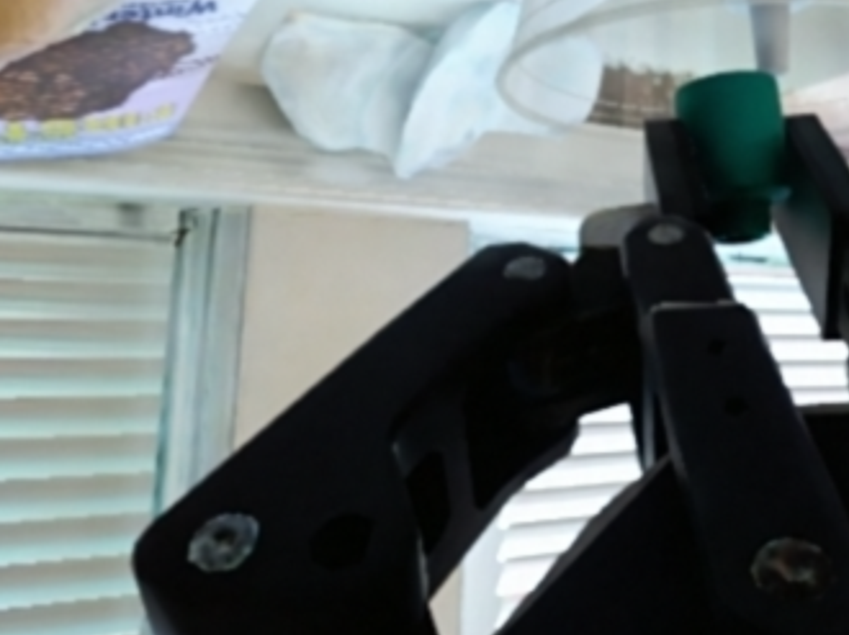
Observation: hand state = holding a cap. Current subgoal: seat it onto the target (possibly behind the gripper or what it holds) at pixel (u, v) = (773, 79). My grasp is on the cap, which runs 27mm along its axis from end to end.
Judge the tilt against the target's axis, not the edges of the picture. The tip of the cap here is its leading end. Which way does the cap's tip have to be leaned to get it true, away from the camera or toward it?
Toward
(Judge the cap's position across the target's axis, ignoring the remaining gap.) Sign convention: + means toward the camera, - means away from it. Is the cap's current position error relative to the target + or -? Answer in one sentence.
The error is +.
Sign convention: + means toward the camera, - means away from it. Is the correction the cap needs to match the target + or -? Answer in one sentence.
The correction is -.
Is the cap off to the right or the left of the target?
It's off to the left.
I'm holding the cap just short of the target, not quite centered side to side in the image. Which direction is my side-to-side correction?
Rightward.
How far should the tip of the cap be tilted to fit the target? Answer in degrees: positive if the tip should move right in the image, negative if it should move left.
+3.4°
